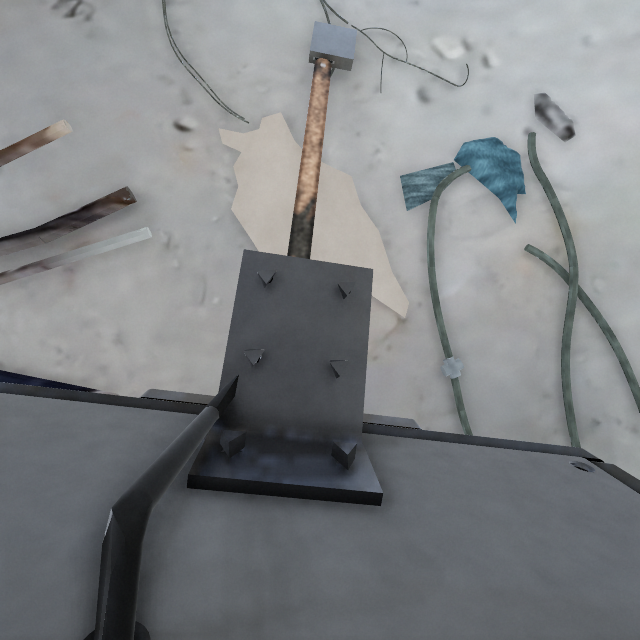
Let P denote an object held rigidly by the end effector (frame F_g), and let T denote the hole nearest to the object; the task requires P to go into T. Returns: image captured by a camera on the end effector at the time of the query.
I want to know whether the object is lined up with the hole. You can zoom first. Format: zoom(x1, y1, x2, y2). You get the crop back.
zoom(280, 0, 380, 100)
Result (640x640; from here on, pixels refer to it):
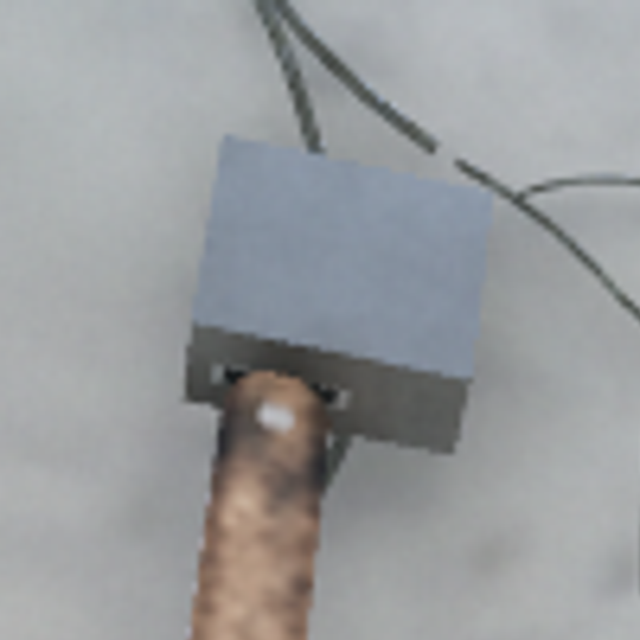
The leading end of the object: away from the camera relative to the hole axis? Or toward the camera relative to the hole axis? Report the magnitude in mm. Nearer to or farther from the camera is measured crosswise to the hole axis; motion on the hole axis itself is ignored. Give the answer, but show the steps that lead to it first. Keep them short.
Leading end at (280, 380), hole at (280, 386)
Gap along the axis ≈ 1.3 mm
Pushed straight in, it lands at (282, 371)
Its miss has a component of 14.5 px toward the camera
Scale that way ≈ 8.54 px/mm
Offset = 14.5 / 8.54 = 1.7 mm
So: toward, 1.7 mm
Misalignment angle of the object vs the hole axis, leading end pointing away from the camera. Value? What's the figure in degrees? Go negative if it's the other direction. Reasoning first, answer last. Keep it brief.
Leading end at (280, 380)
30 mm back along its center line: (258, 557)
If it were straight, that would be at (249, 590)
The difference has a component of 32.1 px toward the camera
At about 8.22 px/mm, that's 32.1 / 8.22 = 3.9 mm
Its rear end leans asin(3.9 / 30) = 7° that way, so its leading end points away from the camera
So: 7
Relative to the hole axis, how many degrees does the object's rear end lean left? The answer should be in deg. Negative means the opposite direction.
-1
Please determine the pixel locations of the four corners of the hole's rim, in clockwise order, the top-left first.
(224, 367), (337, 390), (335, 404), (222, 381)
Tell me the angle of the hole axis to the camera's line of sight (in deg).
39 deg
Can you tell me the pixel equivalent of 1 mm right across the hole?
9.1
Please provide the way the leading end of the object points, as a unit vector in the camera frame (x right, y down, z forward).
[0.08, -0.90, 0.43]
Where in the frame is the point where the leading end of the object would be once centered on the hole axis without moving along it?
(278, 395)
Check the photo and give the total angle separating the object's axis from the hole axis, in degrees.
8 deg
